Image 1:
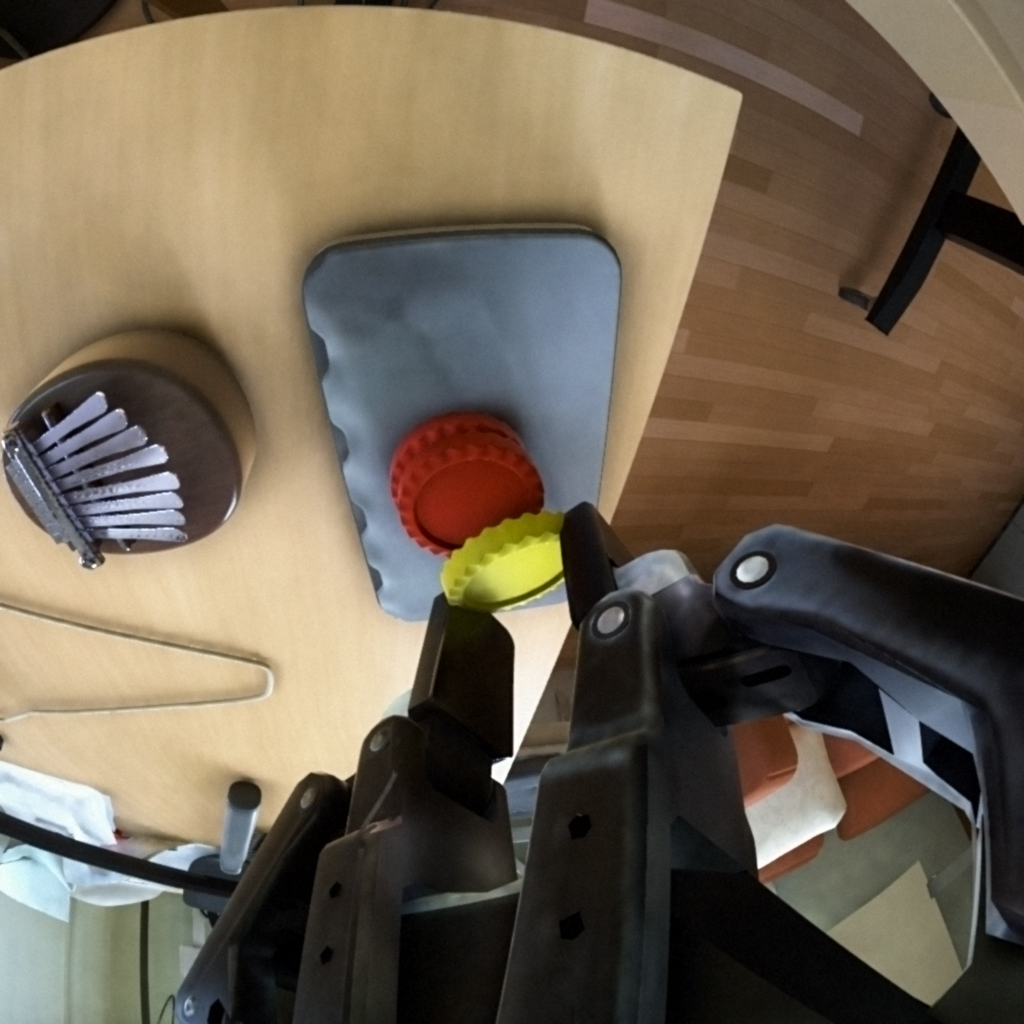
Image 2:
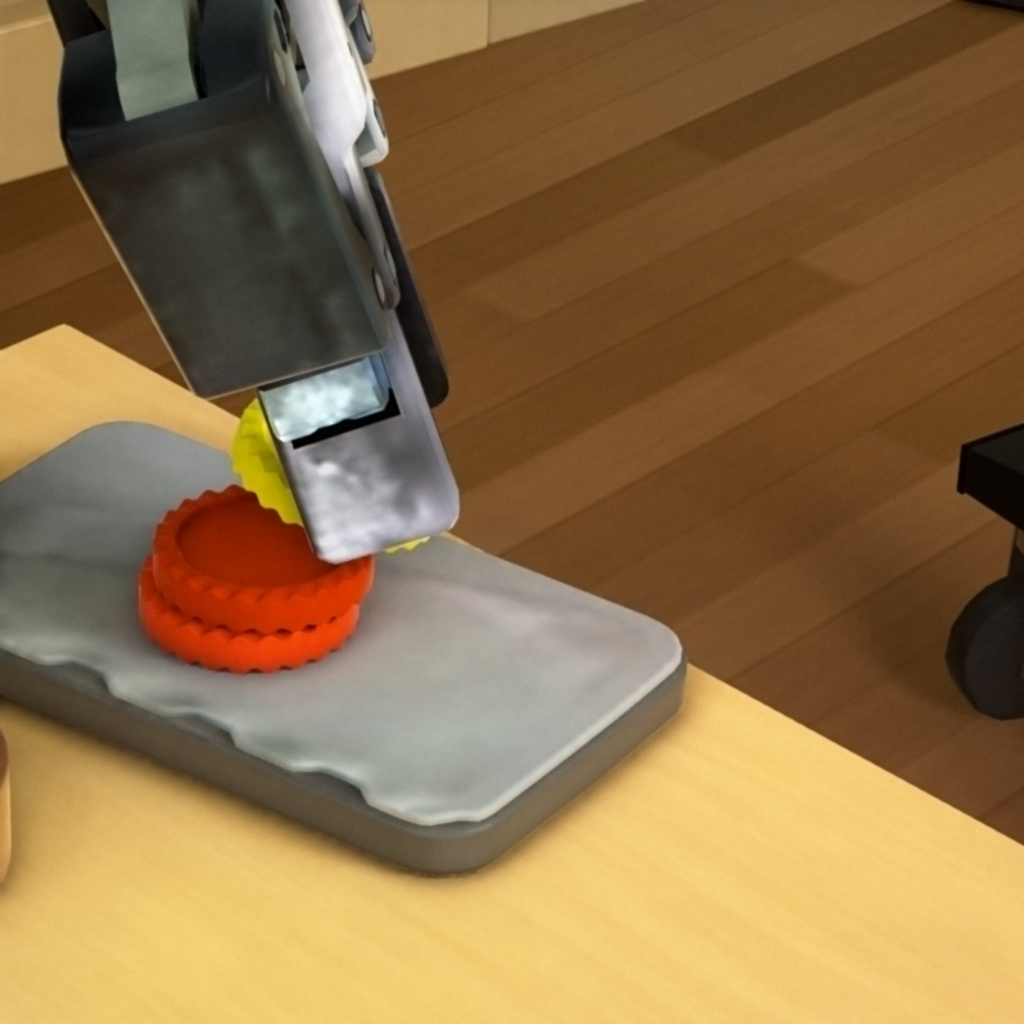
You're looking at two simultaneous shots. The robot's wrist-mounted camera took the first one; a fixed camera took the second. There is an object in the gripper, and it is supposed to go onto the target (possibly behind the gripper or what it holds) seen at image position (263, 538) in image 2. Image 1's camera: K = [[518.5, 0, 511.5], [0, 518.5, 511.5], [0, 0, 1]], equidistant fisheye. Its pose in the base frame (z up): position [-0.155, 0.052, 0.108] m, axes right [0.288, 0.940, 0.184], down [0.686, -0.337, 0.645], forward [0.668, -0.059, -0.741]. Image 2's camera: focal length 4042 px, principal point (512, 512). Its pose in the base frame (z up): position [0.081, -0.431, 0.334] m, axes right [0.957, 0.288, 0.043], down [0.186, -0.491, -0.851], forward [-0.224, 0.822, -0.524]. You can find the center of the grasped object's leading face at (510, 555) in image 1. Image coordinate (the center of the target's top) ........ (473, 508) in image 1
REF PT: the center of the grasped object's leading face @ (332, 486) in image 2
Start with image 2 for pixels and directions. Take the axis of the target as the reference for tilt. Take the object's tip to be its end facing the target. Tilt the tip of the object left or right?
Right
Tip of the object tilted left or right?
Left
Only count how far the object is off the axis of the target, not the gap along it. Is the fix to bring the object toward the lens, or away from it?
Toward the lens, 1.3 mm.
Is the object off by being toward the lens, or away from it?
Away from the lens, 1.3 mm.
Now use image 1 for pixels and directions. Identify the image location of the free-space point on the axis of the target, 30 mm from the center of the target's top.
(495, 618)
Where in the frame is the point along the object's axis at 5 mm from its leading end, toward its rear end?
(519, 574)
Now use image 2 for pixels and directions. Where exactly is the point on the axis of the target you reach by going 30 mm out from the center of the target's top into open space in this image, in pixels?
(266, 357)
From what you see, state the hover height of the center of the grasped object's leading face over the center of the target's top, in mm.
8.2 mm
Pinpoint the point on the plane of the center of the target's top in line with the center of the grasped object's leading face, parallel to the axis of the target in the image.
(331, 534)
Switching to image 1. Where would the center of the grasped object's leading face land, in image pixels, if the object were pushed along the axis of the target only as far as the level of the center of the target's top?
(504, 529)
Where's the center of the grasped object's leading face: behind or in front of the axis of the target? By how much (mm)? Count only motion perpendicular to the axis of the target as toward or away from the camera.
behind, 8.1 mm
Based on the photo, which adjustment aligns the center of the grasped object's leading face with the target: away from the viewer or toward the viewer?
toward
